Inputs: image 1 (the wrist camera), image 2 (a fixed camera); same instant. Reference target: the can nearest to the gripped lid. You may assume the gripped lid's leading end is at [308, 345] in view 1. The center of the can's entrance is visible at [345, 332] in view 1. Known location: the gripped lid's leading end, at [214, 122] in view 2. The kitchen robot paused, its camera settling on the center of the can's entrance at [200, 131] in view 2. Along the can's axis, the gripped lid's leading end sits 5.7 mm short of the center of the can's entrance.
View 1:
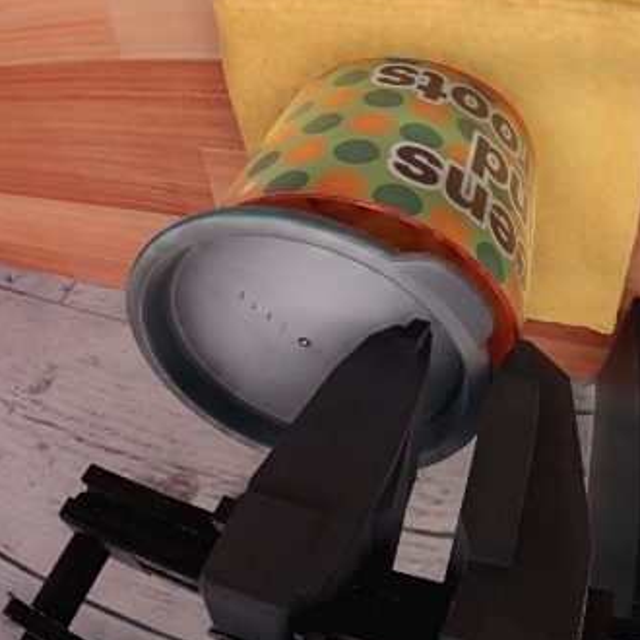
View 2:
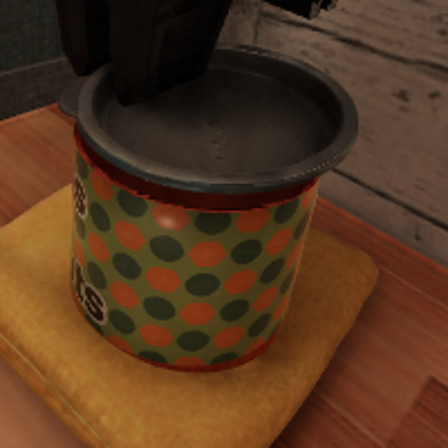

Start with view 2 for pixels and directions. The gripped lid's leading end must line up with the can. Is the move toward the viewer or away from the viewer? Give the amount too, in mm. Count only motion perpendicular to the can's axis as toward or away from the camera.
4 mm away

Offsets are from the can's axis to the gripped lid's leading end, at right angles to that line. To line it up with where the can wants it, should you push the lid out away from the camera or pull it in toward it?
Push out

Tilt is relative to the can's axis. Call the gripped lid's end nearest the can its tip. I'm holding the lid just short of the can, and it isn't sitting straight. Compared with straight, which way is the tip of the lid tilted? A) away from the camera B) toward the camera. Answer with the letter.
A

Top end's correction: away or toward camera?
away

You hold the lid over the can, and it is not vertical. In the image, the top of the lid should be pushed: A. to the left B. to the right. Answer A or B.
B

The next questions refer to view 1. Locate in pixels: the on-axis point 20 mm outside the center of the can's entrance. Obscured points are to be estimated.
[311, 424]

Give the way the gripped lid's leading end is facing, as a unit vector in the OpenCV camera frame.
[0.23, -0.67, 0.71]

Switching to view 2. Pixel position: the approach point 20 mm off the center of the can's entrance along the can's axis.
[210, 59]

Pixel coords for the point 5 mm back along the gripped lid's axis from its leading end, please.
[215, 104]

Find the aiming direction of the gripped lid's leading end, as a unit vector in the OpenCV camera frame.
[-0.03, 0.88, 0.48]

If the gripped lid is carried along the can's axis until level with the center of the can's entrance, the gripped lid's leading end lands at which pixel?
[211, 141]

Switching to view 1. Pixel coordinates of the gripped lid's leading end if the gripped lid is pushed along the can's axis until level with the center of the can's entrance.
[318, 321]

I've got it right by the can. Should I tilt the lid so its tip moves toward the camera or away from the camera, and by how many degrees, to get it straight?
Tip toward the camera, 5°
